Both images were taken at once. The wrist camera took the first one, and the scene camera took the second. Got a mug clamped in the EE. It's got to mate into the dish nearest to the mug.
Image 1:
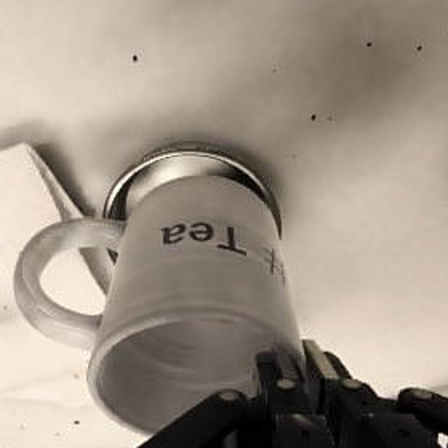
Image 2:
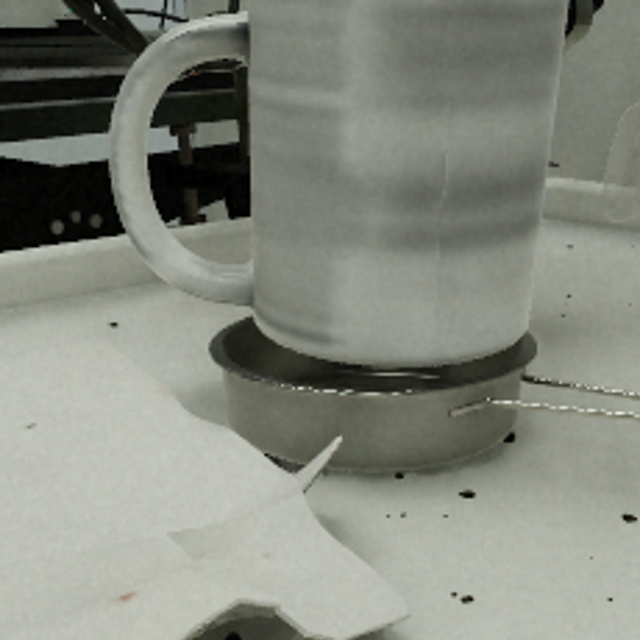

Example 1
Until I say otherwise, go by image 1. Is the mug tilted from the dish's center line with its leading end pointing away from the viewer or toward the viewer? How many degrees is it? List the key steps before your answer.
If it were straight, the mug would be seen about 31° from end-on
It's seen about 35° from end-on
Its rear end leans 35 - 31 = 4° away from the viewer, so its leading end points toward the viewer
So: toward, 4°
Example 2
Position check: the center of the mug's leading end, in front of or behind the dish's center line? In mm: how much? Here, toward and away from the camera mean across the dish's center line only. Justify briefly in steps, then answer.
Image 1: leading end at (201, 244), dish at (192, 237)
Image 2: leading end at (389, 319), dish at (371, 339)
Let g be the gap along the axis, d the offset away from image 1's camera, and s the offset to the right in image 1
s ≈ 5.4 mm
In image 1 it looks 3.2 mm out along the axis: 0.5 g + 0.86 d - 0.02 s = 3.2
In image 2 it looks 5.8 mm out along the axis: 0.96 g - 0.26 d + 0.08 s = 5.8
Solving: g = 5.7 mm, d = 0.5 mm
So: behind, 0.5 mm
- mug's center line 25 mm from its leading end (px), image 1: (200, 273)
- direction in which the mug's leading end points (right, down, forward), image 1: [0.00, -0.69, 0.73]
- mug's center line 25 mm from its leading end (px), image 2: (393, 235)
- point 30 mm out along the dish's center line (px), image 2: (372, 237)
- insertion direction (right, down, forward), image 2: [0.02, 0.89, 0.45]
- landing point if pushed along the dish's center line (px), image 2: (388, 338)
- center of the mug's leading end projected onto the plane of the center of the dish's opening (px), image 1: (201, 239)
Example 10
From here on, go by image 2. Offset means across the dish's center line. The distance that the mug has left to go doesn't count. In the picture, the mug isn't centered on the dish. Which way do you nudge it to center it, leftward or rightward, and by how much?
Leftward, 5.3 mm
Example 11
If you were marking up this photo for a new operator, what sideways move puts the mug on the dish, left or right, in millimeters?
Left, 5.3 mm
